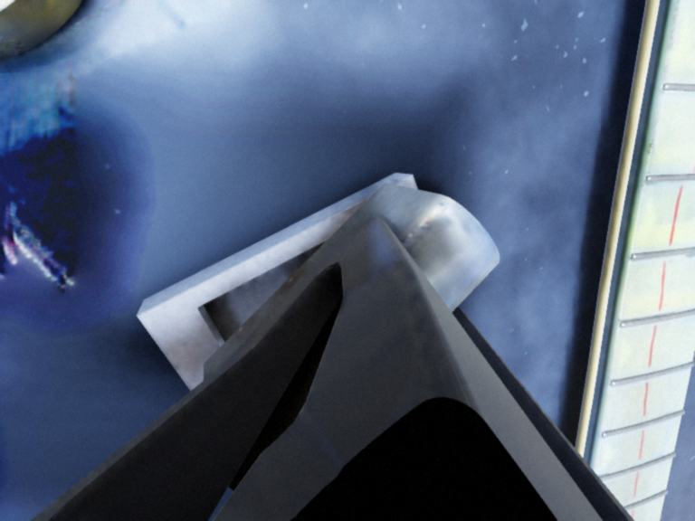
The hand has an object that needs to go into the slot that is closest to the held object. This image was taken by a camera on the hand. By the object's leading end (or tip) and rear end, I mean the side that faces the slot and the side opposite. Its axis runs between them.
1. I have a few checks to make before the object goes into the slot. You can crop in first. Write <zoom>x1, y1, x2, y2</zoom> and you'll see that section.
<zoom>140, 100, 500, 460</zoom>
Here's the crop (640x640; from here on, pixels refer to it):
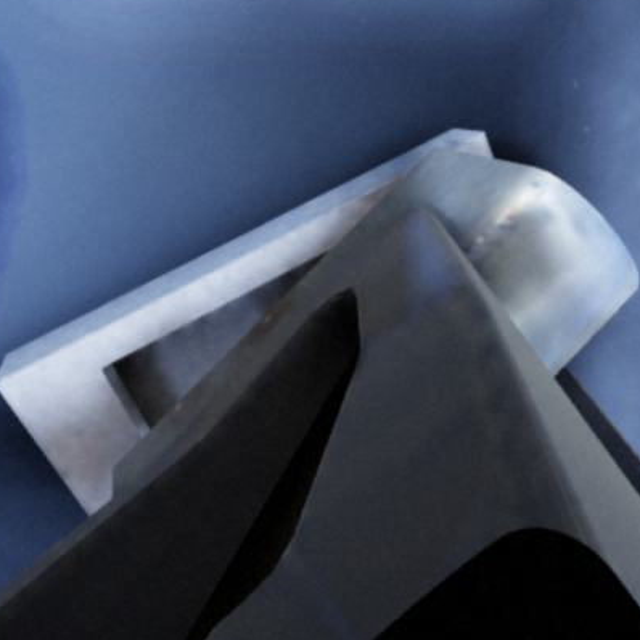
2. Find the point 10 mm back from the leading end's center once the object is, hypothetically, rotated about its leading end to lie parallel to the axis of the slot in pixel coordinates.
x=338, y=374
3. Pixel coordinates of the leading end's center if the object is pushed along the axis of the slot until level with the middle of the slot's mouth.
x=283, y=301
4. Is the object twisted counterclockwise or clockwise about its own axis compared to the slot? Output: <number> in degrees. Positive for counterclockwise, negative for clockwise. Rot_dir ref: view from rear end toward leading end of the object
18.5
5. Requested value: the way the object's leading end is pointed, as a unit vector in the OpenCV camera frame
[-0.31, -0.26, 0.92]
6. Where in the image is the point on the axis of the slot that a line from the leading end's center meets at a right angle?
x=332, y=385
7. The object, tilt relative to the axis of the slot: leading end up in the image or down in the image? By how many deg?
Up, 0.9°
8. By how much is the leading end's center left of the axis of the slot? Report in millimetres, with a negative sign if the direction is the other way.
2
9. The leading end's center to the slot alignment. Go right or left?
Right
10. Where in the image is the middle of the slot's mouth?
x=293, y=330
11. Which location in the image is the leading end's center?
x=320, y=349
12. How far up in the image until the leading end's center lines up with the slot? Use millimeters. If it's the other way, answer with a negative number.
-6
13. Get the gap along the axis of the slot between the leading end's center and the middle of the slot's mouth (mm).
26 mm
